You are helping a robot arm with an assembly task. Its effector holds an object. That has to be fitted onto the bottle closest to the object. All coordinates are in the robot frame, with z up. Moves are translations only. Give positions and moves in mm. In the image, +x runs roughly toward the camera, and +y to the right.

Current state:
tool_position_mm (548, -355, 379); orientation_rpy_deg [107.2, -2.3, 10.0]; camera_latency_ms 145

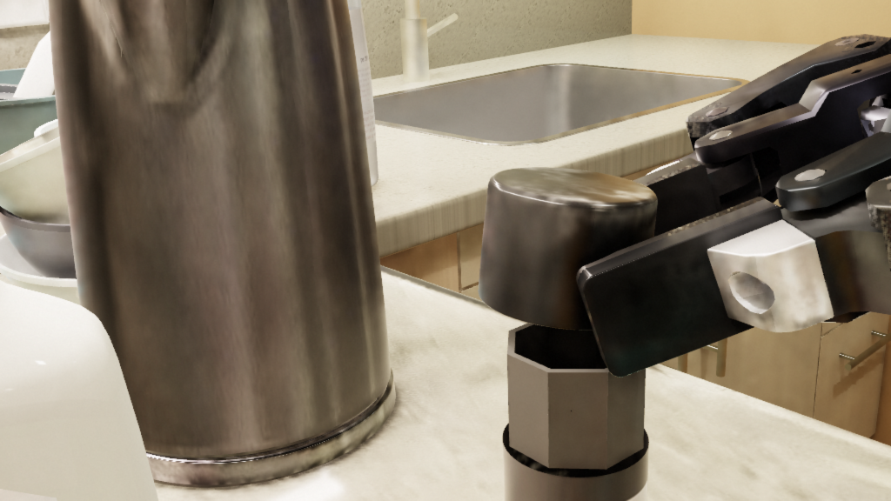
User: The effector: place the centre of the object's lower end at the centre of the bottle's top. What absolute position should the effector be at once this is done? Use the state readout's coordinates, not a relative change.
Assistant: (554, -352, 373)
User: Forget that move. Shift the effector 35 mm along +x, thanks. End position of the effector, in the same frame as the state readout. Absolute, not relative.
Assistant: (583, -355, 379)
